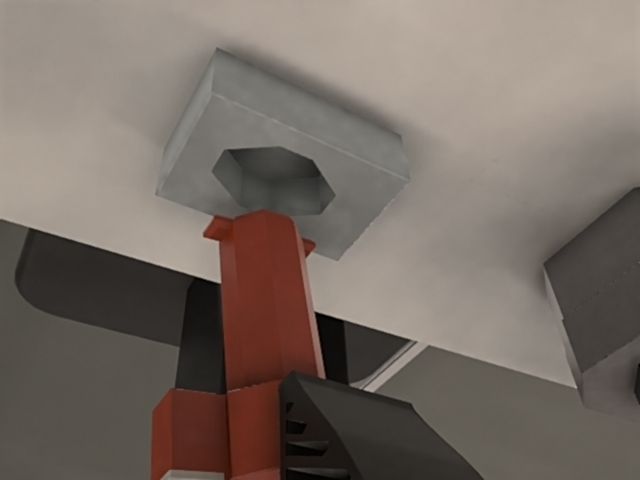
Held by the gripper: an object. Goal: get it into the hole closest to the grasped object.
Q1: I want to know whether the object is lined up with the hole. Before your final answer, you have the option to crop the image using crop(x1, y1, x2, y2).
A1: crop(80, 110, 430, 460)
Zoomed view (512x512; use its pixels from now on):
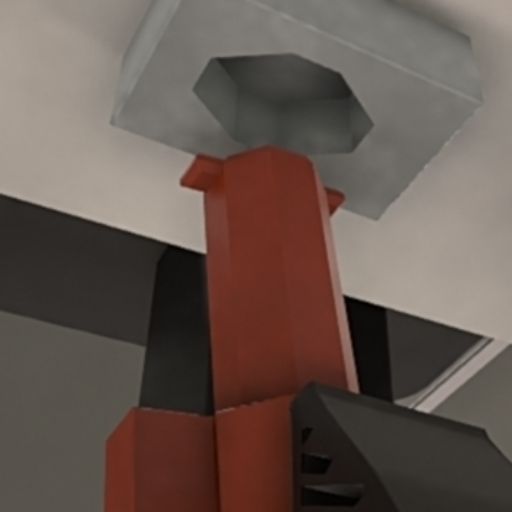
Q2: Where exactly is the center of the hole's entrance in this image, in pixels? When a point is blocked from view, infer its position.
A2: (285, 107)
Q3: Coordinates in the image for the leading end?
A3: (263, 180)
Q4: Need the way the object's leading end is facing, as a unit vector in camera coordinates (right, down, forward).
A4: [-0.14, -0.76, 0.63]
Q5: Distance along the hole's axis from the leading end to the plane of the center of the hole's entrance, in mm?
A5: 8 mm
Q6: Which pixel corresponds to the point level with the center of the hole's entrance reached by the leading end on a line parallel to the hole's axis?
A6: (264, 148)
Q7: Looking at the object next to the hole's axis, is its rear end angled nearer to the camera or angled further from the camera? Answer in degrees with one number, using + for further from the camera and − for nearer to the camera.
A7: +3
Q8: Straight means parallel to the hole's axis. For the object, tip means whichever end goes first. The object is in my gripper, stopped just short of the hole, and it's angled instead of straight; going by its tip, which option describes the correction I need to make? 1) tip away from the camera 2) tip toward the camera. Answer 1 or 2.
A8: 1
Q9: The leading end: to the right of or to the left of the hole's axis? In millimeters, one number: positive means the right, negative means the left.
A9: -4
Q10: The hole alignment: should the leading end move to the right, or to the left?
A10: Right
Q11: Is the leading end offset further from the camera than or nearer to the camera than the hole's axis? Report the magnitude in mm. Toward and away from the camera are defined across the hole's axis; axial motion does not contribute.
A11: Further, 10 mm
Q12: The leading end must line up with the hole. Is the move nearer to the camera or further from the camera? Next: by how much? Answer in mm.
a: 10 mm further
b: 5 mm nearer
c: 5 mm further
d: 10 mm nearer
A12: d
